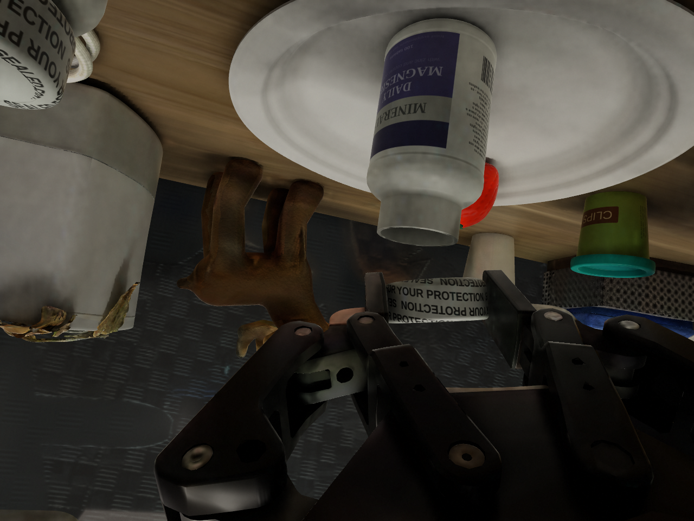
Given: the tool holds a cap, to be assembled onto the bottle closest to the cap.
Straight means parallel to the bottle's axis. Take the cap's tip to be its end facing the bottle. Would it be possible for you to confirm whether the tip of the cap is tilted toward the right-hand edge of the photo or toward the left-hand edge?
It is tilted toward the left-hand edge.
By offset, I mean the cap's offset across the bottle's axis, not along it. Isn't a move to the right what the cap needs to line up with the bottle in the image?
No
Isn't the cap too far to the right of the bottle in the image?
Yes
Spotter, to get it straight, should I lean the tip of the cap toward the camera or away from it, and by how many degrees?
Away from the camera, 2°
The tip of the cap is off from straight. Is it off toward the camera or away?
toward
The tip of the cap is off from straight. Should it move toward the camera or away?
away
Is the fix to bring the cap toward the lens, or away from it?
Toward the lens, 3.0 mm.
